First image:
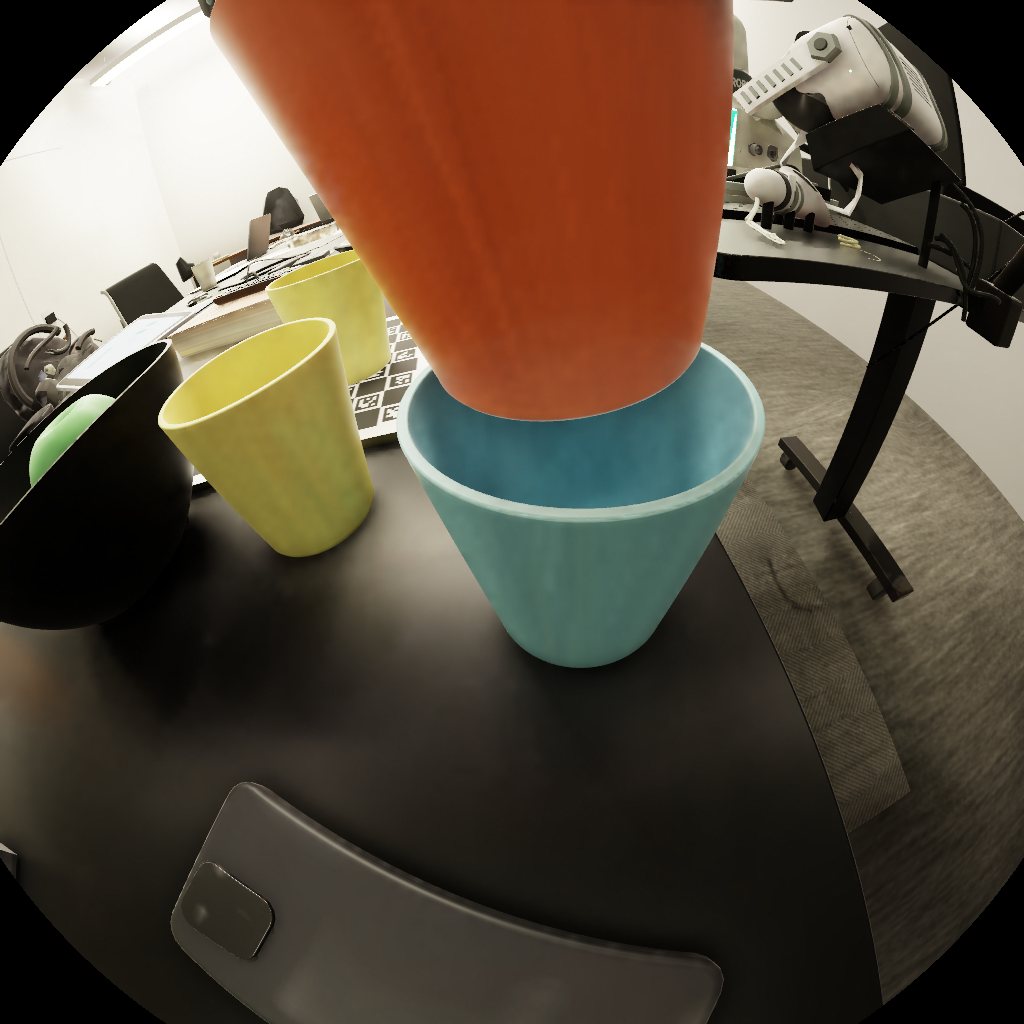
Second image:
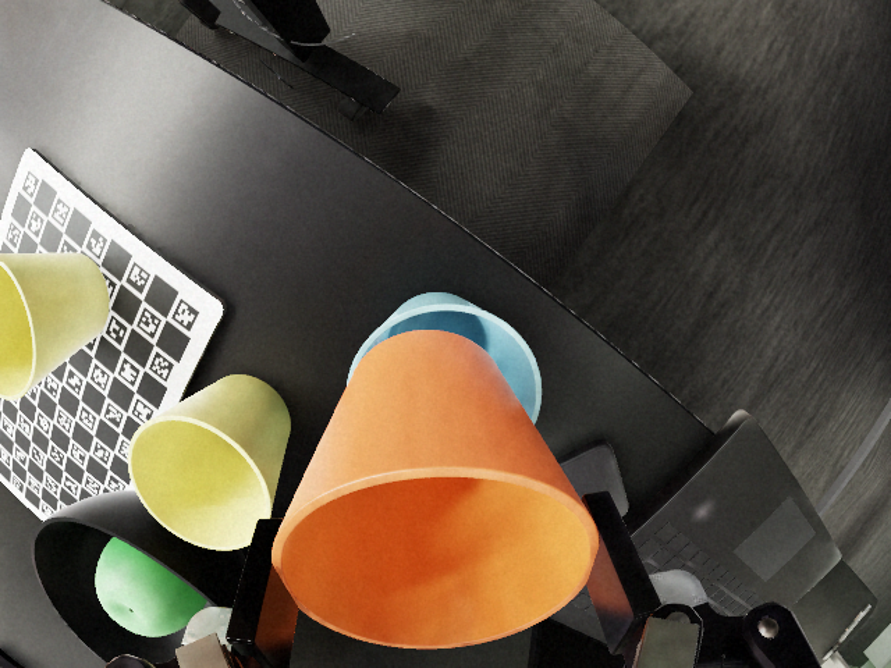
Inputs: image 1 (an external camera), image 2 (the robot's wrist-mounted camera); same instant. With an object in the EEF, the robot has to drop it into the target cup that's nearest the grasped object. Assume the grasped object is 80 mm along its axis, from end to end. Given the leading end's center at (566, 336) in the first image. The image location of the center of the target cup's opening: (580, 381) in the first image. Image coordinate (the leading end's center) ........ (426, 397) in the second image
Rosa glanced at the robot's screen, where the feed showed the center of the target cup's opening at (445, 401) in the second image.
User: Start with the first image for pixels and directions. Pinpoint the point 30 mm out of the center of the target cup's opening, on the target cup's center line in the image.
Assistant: (573, 239)
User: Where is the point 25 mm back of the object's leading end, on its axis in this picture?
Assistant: (543, 229)
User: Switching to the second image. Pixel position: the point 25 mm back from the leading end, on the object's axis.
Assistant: (429, 440)
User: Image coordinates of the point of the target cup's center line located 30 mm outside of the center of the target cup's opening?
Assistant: (450, 438)
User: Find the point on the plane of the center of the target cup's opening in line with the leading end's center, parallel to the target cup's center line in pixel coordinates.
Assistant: (426, 390)
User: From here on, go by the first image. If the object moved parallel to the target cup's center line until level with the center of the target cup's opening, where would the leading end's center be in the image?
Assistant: (567, 363)
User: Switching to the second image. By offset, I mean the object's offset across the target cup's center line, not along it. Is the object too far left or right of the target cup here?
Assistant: left
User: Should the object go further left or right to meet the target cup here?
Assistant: right
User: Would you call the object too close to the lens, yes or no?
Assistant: Yes
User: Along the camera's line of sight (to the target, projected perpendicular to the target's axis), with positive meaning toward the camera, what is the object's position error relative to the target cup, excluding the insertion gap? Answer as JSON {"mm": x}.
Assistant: {"mm": 5.4}
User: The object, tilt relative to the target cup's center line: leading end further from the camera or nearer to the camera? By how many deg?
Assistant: 10° nearer
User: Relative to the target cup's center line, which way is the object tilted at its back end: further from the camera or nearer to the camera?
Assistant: further
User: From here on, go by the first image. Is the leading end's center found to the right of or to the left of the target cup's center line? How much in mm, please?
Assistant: 2.6 mm left
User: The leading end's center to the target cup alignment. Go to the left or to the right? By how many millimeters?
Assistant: 2.6 mm right
